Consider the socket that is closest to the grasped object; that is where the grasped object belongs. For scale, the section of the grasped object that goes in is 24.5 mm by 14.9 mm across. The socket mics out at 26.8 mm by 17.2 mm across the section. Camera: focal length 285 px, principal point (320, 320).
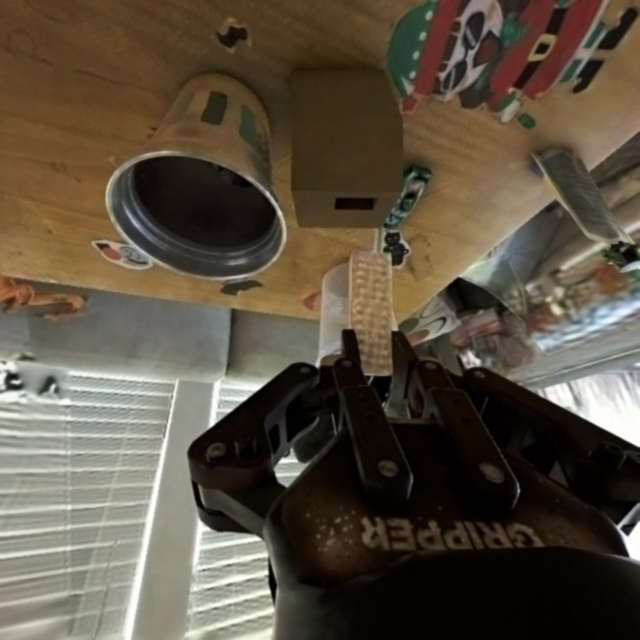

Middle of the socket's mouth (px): (355, 204)
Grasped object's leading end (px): (369, 256)
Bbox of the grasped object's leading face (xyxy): [349, 250, 391, 262]
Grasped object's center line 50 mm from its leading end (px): (369, 333)
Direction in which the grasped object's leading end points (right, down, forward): [0.04, -0.97, 0.22]
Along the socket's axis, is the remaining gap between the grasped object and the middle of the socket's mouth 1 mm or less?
No
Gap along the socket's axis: 35.7 mm
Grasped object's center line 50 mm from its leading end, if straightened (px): (369, 334)
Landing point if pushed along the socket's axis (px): (369, 202)
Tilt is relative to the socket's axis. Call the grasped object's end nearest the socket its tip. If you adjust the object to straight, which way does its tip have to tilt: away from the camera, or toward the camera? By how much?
Toward the camera, 10 degrees
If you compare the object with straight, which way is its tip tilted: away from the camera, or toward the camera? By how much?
Away from the camera, 10 degrees
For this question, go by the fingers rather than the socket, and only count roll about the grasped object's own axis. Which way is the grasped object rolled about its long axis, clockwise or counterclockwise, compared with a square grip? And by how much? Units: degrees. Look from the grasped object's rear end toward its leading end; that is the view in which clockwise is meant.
Clockwise, 1°
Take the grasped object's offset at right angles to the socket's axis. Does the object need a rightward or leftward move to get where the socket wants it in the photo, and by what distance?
Leftward, 9.2 mm
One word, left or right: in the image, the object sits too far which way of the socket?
right
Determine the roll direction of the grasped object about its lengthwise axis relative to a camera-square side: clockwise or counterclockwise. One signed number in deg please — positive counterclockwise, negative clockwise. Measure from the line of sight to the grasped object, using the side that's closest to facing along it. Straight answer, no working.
-11
